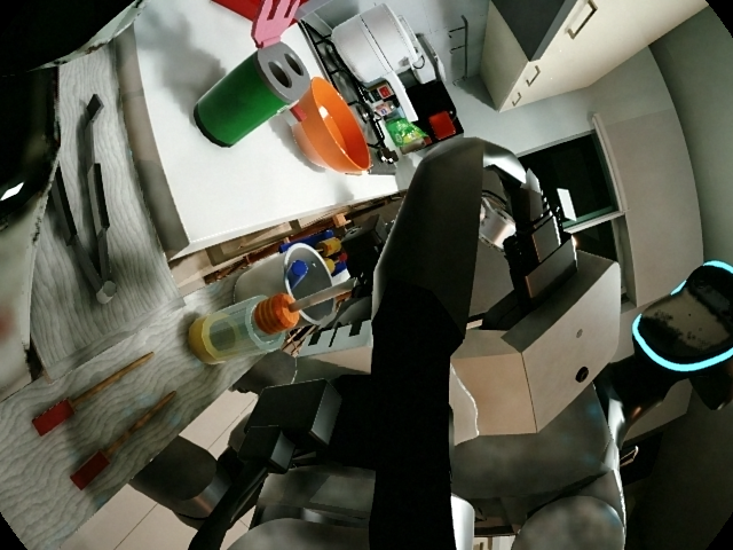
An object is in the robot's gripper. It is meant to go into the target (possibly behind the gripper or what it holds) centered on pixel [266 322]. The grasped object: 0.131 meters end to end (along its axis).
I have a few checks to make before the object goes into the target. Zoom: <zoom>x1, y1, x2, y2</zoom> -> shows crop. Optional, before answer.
<zoom>150, 210, 360, 420</zoom>
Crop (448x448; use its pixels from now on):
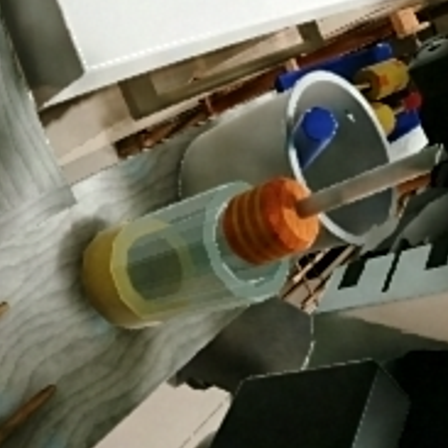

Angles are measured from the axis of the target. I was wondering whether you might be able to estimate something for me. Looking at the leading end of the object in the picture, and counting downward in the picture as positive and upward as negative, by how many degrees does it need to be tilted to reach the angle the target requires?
-3°

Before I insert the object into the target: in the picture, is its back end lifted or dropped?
Lifted

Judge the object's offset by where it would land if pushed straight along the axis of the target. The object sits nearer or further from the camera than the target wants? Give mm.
Nearer, 14 mm.

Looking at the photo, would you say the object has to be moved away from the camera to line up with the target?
Yes

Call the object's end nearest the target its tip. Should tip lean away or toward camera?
away

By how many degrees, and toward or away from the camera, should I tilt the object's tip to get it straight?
7 degrees, away from the camera.
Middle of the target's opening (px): (249, 240)
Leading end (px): (242, 232)
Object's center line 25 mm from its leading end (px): (298, 210)
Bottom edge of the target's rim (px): (263, 284)
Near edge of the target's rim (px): (218, 250)
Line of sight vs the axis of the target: 46°
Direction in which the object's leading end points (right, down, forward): [-0.89, 0.36, 0.28]
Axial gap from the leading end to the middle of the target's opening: 12 mm
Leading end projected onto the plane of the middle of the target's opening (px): (220, 239)
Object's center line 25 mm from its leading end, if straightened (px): (294, 216)
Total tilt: 7°
